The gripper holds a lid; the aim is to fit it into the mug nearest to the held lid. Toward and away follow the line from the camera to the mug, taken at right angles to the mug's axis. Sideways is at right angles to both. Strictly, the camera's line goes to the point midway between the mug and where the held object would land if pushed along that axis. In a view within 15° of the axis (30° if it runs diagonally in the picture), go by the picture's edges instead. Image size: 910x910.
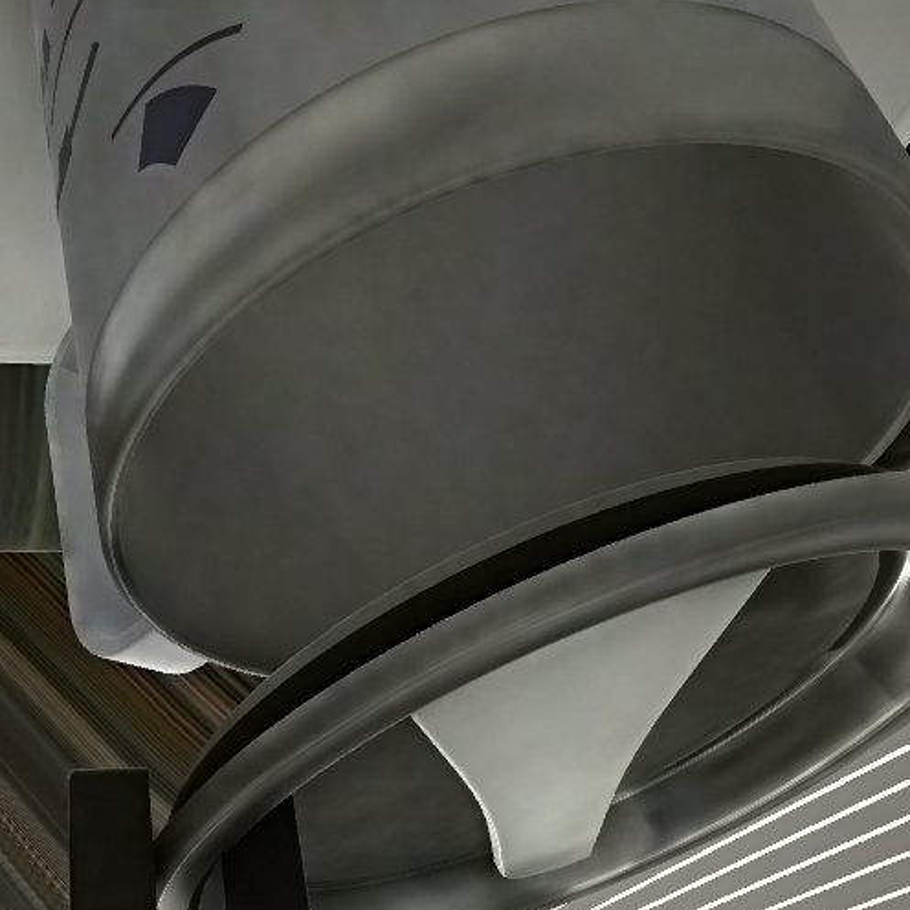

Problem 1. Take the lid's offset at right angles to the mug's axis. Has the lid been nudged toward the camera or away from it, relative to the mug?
Away from it

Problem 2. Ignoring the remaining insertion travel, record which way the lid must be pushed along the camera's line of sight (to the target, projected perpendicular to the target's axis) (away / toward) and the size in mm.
Toward, 6.8 mm

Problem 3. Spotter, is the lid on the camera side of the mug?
No

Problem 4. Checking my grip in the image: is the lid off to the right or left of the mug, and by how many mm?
Left, 4.8 mm

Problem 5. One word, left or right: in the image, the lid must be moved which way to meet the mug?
right

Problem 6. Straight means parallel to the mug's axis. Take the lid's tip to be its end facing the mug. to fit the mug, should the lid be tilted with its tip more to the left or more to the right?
right

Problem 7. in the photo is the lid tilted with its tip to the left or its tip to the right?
left

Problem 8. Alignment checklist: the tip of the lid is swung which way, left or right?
left
